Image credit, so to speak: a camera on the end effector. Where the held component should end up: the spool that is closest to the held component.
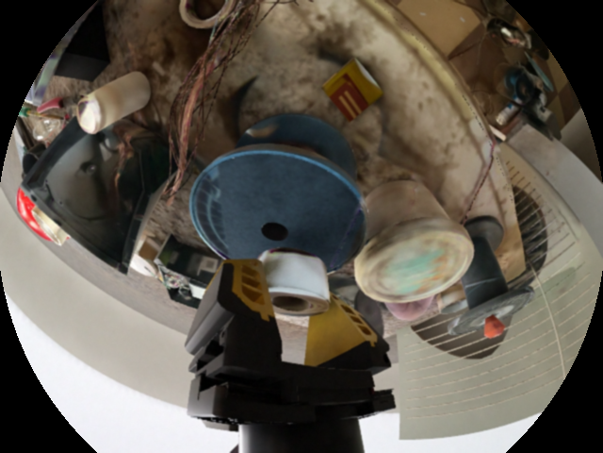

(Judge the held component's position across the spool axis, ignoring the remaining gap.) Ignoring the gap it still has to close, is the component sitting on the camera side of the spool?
No

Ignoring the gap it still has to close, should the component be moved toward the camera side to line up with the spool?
Yes

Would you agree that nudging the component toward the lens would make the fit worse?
No

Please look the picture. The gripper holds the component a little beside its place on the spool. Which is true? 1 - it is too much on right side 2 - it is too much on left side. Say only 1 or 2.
1

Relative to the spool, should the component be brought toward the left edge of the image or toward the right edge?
It should be brought toward the left edge.

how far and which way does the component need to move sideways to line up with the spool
16.3 mm left
